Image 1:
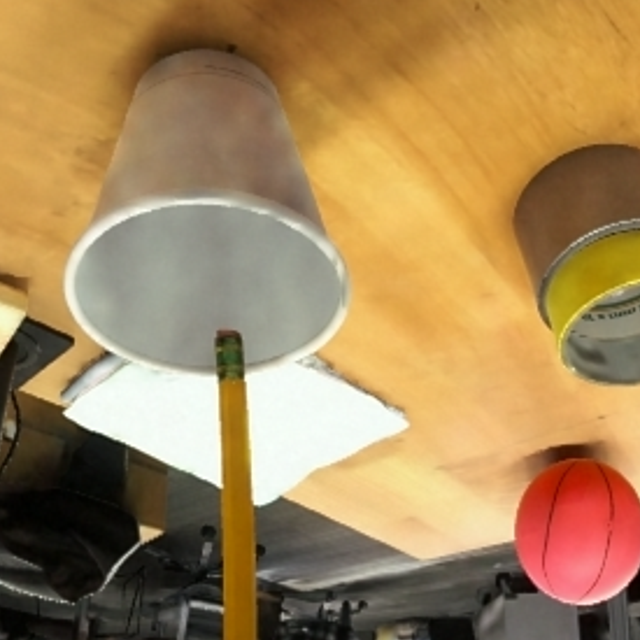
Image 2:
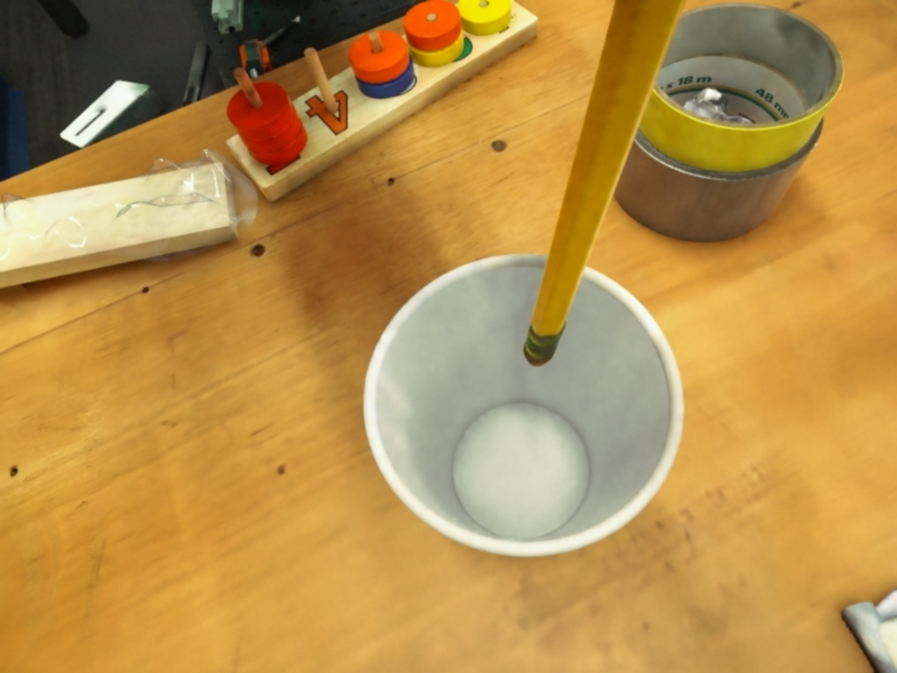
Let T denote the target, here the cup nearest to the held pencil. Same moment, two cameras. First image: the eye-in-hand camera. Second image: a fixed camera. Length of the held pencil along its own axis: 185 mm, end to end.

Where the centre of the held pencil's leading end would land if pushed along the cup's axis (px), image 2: (537, 368)
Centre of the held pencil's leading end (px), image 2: (538, 356)
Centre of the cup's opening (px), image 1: (206, 302)
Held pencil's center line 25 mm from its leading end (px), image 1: (232, 403)
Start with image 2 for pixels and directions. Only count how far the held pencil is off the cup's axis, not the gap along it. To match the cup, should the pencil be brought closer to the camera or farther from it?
Closer
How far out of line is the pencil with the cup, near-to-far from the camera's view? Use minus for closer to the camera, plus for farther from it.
+5.2 mm
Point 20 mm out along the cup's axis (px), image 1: (205, 354)
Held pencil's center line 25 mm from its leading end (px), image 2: (553, 309)
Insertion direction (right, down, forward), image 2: [0.12, 0.44, 0.89]
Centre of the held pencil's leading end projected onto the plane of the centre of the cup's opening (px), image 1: (228, 309)
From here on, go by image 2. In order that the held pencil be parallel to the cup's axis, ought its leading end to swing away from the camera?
Yes
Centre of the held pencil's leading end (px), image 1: (228, 330)
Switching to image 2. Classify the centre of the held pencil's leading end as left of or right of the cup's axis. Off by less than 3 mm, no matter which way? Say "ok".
Right
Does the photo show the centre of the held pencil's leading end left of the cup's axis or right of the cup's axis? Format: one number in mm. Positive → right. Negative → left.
+5.4
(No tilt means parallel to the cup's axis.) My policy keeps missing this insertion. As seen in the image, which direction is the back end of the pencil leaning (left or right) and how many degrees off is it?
Right, 7 degrees
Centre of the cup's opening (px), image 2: (517, 384)
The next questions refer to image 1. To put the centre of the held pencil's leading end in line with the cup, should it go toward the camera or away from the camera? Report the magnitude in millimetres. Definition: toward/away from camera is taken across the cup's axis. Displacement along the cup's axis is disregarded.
3.4 mm toward
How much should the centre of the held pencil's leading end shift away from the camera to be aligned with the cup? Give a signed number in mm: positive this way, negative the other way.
-3.4
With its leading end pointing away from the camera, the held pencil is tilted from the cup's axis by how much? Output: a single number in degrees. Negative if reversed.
-6
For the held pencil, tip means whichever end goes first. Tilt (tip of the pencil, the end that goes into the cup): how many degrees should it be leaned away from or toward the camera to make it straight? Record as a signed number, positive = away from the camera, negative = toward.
6°
